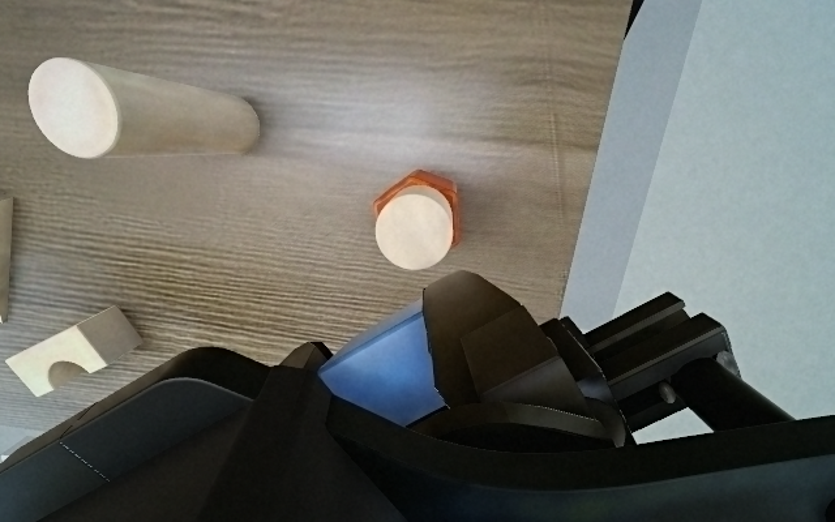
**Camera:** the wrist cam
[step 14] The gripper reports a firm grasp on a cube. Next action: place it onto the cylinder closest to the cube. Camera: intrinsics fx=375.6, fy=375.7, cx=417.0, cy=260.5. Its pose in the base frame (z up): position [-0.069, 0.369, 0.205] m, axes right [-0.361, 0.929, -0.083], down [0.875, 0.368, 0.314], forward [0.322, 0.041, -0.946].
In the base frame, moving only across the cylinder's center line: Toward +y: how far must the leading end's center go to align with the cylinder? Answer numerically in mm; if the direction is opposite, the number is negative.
-13.7
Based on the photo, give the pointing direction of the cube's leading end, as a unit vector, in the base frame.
[0.23, 0.12, -0.97]
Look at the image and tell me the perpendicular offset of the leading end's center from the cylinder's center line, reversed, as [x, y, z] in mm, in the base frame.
[-24.6, -13.7, 0.0]
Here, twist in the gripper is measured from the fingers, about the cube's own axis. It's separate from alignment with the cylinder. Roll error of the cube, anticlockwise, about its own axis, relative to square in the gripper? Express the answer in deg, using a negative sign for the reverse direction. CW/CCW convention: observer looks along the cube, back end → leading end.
1
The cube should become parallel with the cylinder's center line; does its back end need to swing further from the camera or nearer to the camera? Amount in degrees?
Further, 14 degrees
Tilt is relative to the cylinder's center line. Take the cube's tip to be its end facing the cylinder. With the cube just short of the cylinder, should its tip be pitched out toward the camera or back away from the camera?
Out toward the camera
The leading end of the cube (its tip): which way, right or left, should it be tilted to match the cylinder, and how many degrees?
Left, 5°
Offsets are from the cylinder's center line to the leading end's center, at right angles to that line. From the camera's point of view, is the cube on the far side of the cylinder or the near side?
The far side
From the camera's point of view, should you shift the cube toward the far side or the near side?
The near side
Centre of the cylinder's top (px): (413, 233)
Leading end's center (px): (415, 355)
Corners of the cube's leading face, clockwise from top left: (350, 338), (434, 290), (482, 372), (396, 418)
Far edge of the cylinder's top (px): (405, 269)
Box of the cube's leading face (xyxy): [350, 290, 482, 418]
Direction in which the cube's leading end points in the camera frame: [0.11, -0.06, 0.99]
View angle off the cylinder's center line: 15 degrees
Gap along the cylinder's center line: 36.9 mm
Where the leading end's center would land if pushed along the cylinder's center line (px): (423, 303)
